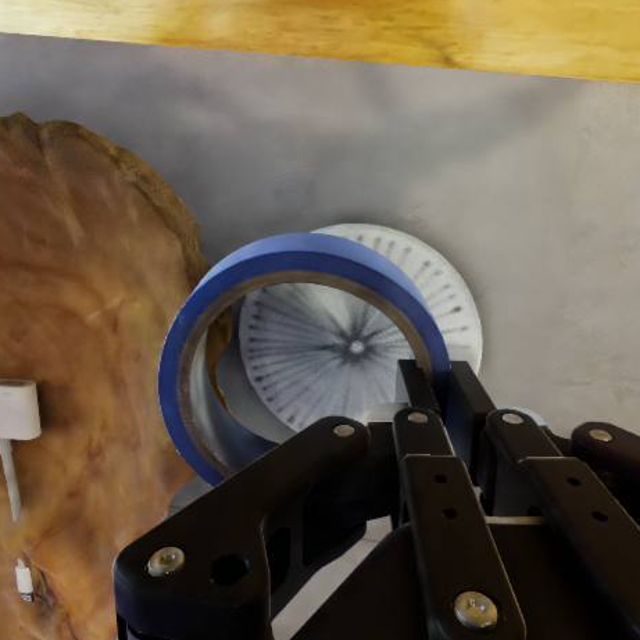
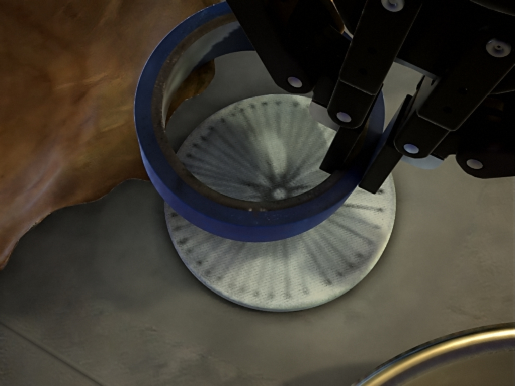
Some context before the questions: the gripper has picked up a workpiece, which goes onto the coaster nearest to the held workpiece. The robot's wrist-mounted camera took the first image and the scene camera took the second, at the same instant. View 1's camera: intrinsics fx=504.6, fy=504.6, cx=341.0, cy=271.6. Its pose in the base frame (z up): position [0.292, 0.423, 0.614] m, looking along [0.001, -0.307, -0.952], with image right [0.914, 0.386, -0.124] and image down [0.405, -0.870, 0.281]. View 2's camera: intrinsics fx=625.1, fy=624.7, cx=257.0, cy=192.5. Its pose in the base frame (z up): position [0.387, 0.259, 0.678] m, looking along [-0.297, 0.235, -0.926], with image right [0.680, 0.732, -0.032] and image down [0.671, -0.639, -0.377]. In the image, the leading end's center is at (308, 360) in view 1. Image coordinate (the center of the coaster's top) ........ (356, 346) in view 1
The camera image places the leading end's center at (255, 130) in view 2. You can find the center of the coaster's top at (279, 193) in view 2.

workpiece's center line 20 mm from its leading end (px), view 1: (304, 389)
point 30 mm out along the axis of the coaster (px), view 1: (349, 380)
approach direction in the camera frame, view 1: [0.12, -0.28, 0.95]
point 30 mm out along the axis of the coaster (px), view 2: (279, 165)
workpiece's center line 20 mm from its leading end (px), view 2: (259, 109)
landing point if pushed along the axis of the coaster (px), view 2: (258, 164)
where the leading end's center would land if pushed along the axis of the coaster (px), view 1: (322, 325)
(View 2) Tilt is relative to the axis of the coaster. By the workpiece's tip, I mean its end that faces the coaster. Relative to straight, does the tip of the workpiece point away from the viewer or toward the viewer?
away
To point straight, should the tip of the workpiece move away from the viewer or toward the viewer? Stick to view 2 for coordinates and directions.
toward
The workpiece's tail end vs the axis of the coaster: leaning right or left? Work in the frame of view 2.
right
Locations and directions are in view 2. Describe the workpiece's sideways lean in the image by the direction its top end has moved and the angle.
Right, 6.2°
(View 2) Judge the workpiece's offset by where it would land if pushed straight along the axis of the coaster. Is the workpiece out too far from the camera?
Yes
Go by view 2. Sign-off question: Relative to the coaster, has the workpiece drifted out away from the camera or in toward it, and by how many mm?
Out away from the camera, 14.6 mm
